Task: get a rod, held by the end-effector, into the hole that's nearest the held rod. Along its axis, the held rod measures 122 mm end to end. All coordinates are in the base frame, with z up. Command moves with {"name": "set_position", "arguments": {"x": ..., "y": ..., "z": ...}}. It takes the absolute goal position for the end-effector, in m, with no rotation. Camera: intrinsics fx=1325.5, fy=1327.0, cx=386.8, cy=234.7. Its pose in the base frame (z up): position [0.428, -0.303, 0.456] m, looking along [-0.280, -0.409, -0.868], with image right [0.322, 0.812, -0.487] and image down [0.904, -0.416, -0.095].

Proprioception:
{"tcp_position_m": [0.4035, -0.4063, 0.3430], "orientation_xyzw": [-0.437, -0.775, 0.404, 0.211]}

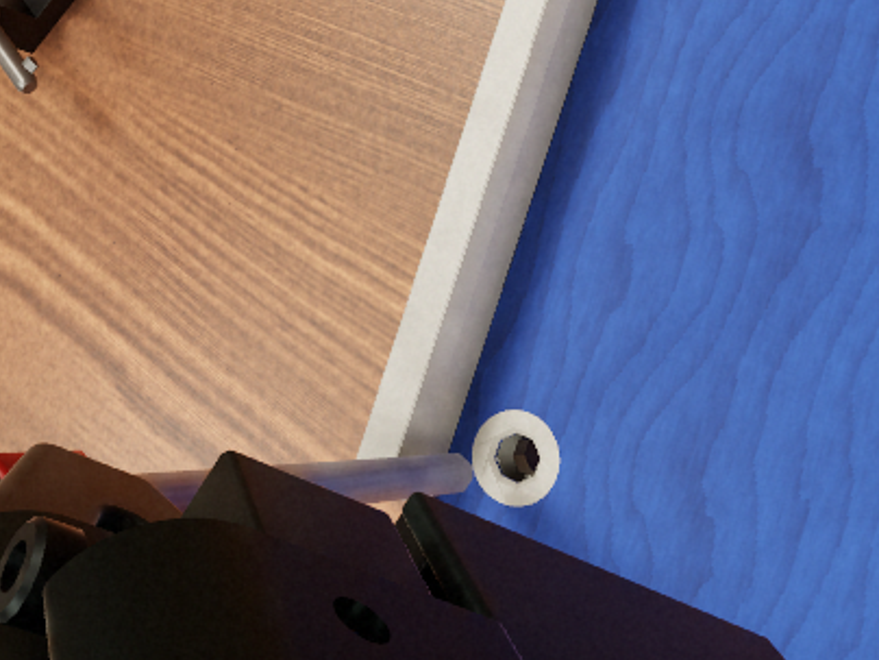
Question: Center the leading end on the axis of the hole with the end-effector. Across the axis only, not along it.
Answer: {"name": "set_position", "arguments": {"x": 0.4035, "y": -0.4002, "z": 0.3430}}
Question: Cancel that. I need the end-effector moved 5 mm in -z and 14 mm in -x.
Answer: {"name": "set_position", "arguments": {"x": 0.3895, "y": -0.4063, "z": 0.3380}}
